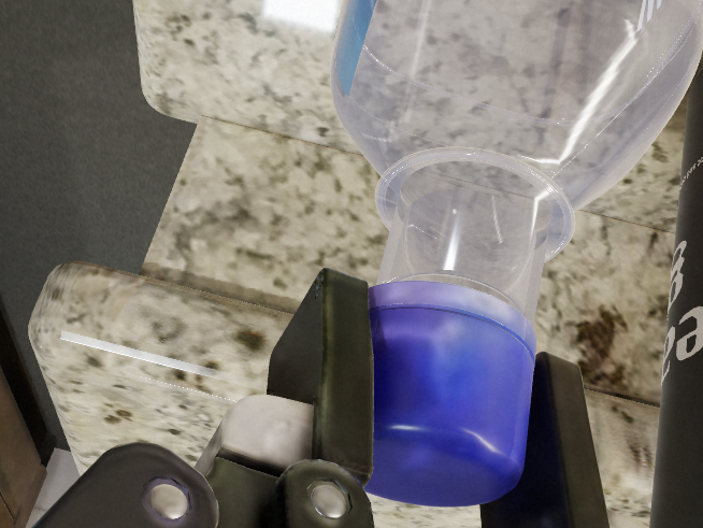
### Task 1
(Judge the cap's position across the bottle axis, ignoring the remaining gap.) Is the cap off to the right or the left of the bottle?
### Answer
It's off to the left.
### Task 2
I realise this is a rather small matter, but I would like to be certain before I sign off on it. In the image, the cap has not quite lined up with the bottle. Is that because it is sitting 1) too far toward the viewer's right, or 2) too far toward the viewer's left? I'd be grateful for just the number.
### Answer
2
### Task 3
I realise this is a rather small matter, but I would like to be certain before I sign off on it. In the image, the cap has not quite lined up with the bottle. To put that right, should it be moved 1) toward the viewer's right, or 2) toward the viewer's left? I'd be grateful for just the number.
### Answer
1
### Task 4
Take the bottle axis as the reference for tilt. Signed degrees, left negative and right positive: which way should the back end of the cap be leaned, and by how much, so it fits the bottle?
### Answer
-4°
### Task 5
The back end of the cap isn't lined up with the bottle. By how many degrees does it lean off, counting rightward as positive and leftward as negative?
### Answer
+4°
